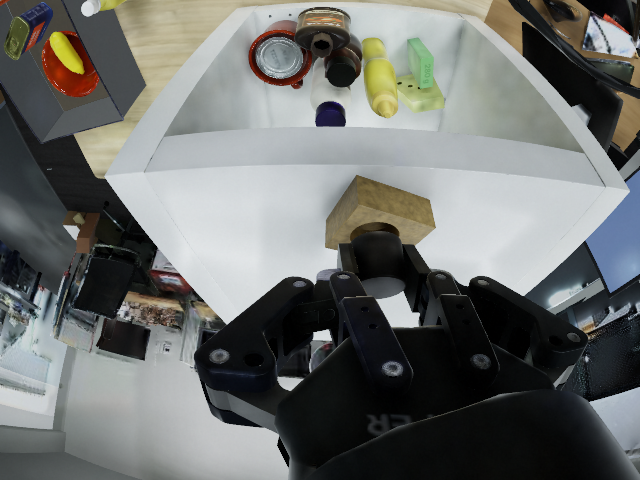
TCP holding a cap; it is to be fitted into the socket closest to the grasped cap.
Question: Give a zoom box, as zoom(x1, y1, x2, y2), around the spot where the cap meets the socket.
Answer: zoom(300, 140, 450, 290)
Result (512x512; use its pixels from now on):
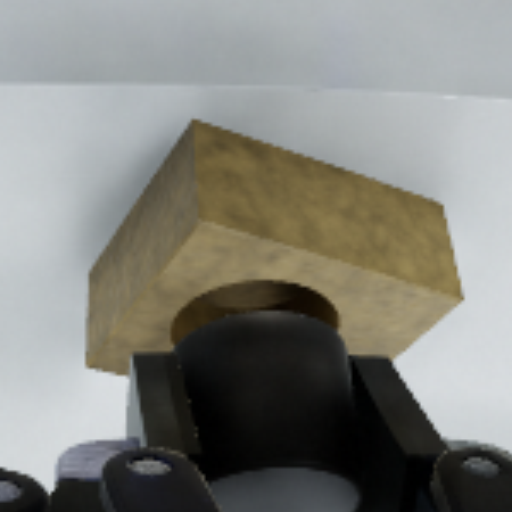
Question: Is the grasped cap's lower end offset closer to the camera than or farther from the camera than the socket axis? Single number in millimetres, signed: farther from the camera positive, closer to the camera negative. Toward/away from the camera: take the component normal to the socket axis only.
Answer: -14.1
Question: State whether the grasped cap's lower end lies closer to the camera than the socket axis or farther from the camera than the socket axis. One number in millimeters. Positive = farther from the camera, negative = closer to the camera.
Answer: -14.1
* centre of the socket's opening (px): (254, 331)
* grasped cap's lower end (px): (256, 362)
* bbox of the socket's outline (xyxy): [170, 280, 339, 375]
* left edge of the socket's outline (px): (168, 337)
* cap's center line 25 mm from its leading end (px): (268, 501)
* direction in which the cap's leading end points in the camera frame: [0.02, -0.83, 0.56]
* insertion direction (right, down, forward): [0.03, -0.84, 0.54]
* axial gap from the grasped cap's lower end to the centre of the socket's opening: 15.5 mm
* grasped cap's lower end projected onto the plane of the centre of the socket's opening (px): (250, 286)
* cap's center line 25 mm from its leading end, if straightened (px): (265, 502)
